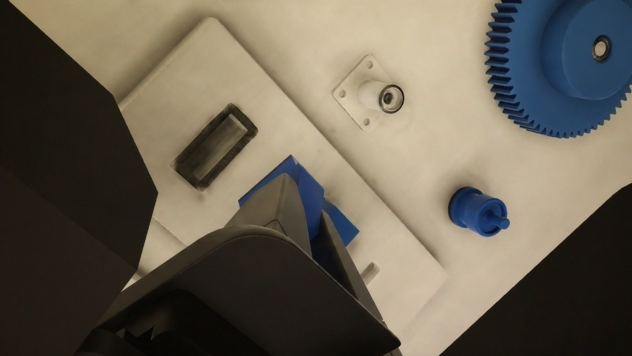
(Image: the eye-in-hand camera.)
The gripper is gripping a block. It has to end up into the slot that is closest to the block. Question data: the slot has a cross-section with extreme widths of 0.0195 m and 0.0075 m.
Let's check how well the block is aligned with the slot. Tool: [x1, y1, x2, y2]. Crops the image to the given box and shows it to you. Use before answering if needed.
[120, 60, 350, 290]
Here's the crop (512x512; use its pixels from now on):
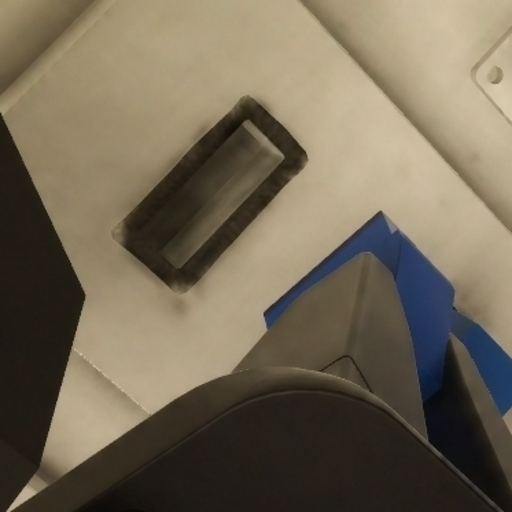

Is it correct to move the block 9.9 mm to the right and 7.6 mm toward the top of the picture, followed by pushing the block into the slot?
Not yet. That move goes the wrong way. Swing the block's back end 11.1° to the right and 11.5° toward the top of the picture, pivoting on its leading end. Shift the block 9.9 mm to the left and 7.6 mm toward the top of the picture. Then guide it straight in.

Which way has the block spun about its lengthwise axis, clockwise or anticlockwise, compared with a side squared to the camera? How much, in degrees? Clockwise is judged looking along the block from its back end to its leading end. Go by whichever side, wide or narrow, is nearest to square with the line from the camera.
anticlockwise, 23.7°

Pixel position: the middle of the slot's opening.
(213, 194)

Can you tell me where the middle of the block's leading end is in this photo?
(339, 279)

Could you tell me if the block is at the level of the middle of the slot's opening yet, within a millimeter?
no

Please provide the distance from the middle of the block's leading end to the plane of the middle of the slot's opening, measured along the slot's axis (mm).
17.2 mm

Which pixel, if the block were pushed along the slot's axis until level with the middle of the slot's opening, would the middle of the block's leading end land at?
(292, 247)
